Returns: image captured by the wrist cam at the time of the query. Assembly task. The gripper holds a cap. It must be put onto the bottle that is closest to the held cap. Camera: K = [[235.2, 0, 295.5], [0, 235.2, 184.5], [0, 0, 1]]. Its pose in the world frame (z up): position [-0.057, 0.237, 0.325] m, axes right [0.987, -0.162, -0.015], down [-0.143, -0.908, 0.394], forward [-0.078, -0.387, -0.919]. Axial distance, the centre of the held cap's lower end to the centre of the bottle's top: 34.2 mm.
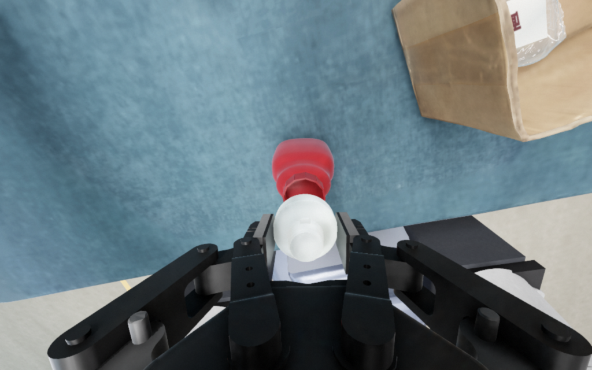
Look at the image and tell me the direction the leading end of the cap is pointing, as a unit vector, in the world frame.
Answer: [-0.03, -0.17, -0.98]
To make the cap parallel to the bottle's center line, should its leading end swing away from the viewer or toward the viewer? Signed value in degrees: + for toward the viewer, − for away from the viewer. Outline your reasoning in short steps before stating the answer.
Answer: If it were straight, the cap would be seen about 32° from end-on
It's seen about 22° from end-on
Its back end leans 32 - 22 = 10° toward the viewer, so its leading end points away from the viewer
So: 10
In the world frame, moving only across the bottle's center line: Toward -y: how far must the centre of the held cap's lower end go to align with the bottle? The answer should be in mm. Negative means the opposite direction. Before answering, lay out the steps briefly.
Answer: Move to the right ≈ 0.1 mm, along [0.99, -0.12, 0.00]
Move away from the viewer ≈ -2.1 mm, along [-0.12, -0.99, 0.00]
y: 0.1 × -0.12 + -2.1 × -0.99 = 2.1 mm
So: -2.1
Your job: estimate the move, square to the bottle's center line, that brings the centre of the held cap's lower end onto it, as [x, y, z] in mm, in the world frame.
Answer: [0.4, 2.0, 0.0]
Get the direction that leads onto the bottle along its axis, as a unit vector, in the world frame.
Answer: [0.00, 0.00, -1.00]
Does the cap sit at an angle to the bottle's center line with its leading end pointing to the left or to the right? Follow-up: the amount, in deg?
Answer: 0°
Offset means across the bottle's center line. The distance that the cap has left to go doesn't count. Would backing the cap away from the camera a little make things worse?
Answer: Yes
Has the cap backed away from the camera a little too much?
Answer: Yes
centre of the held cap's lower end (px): (304, 222)
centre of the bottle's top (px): (304, 198)
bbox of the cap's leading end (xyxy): [275, 193, 334, 249]
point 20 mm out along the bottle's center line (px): (304, 209)
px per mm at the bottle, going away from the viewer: 1.1
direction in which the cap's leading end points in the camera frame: [0.02, -0.23, 0.97]
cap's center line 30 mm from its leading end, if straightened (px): (305, 250)
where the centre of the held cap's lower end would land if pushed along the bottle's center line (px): (304, 200)
